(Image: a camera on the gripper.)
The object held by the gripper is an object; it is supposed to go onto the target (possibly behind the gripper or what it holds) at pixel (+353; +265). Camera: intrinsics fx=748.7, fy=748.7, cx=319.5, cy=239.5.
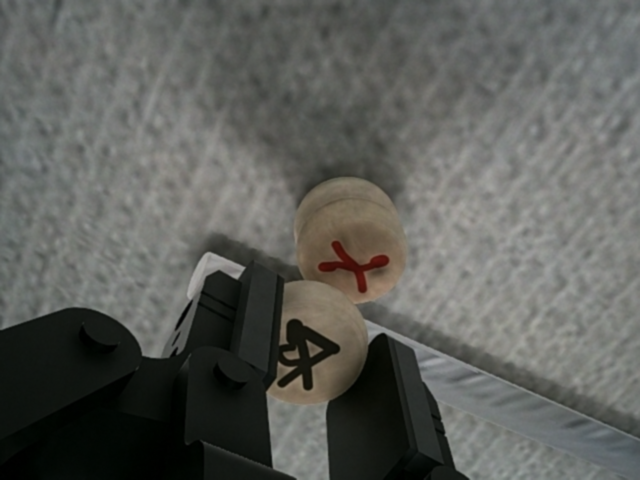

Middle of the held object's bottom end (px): [304, 328]
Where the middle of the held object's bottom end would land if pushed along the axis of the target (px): [303, 282]
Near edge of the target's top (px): [351, 221]
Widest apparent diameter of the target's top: 106 px
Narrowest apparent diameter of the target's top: 84 px
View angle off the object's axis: 30°
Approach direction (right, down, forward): [-0.03, -0.57, 0.82]

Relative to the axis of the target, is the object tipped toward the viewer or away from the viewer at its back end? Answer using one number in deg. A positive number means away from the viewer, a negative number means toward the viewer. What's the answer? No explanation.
-11

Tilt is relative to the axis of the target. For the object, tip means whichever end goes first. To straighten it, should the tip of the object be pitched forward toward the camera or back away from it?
The tip should be pitched forward toward the camera.
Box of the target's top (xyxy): [300, 222, 406, 306]

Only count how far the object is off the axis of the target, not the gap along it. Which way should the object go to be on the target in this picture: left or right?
right

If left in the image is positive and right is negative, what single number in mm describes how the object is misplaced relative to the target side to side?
+11.3 mm

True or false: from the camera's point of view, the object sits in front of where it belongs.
False

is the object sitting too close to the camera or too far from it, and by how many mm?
too far from the camera, 3.8 mm
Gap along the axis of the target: 15.3 mm
